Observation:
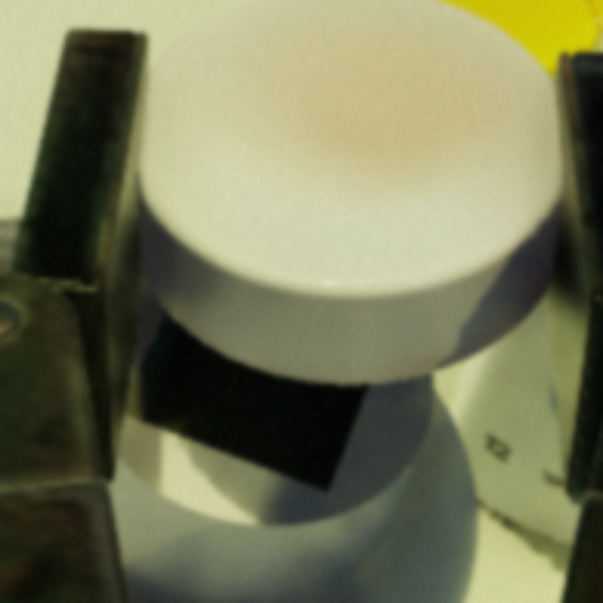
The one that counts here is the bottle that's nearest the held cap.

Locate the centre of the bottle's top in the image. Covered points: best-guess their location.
[259, 366]
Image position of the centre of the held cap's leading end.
[349, 220]
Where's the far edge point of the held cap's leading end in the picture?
[396, 79]
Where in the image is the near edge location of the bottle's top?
[210, 517]
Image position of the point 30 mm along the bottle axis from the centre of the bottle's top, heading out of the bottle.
[318, 175]
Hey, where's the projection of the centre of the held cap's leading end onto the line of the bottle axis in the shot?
[291, 264]
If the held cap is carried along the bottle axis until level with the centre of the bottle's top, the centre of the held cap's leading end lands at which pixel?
[315, 322]
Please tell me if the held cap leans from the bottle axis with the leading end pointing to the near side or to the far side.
near side
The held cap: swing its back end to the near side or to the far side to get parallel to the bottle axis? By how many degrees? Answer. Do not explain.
near side, 4°
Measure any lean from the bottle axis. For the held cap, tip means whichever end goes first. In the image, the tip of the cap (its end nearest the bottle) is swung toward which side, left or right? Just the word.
right
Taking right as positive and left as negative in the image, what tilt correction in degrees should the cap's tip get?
-12°
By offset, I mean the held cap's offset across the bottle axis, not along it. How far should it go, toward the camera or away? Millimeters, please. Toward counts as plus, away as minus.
+6.9 mm
